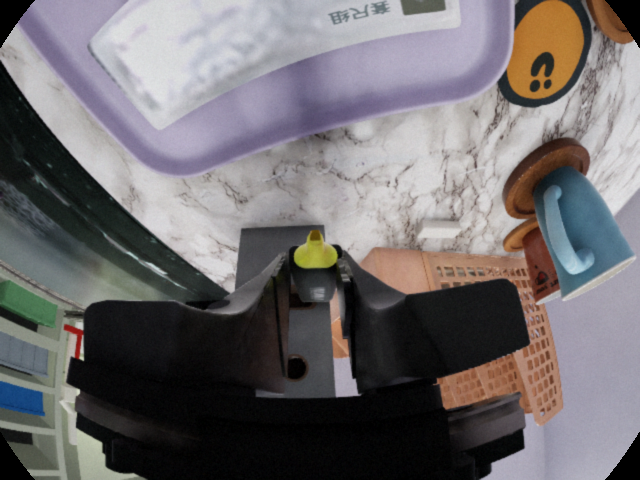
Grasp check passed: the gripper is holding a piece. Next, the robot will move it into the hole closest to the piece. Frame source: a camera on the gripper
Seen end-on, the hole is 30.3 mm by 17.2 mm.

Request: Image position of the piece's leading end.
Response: (316, 294)
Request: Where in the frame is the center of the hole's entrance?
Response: (292, 297)
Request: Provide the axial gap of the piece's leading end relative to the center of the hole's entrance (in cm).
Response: 0.03 cm
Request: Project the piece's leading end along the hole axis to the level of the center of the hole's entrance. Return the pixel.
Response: (316, 294)
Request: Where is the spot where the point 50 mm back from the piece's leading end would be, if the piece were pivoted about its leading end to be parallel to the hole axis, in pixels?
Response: (315, 268)
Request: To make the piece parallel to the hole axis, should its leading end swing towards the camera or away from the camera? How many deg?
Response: towards, 3.2°
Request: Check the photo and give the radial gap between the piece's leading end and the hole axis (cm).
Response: 1.86 cm
